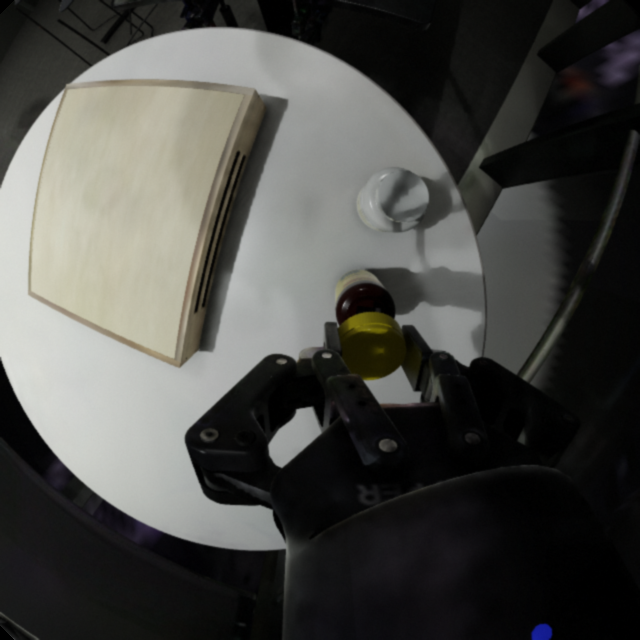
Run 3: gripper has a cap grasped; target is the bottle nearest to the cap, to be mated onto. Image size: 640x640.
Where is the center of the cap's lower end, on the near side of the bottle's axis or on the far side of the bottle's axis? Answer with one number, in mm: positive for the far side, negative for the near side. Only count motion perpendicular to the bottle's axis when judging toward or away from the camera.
-8.9
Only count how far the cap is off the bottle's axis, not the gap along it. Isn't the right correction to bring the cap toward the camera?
No
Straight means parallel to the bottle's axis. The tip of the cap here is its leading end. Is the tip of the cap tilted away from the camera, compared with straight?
No
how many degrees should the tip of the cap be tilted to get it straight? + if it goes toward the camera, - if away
-19°
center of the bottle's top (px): (368, 320)
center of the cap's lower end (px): (368, 339)
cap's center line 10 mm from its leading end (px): (370, 351)
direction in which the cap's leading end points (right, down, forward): [-0.01, -0.60, 0.80]
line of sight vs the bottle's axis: 18°
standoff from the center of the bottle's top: 60.8 mm
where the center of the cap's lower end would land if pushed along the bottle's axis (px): (359, 311)
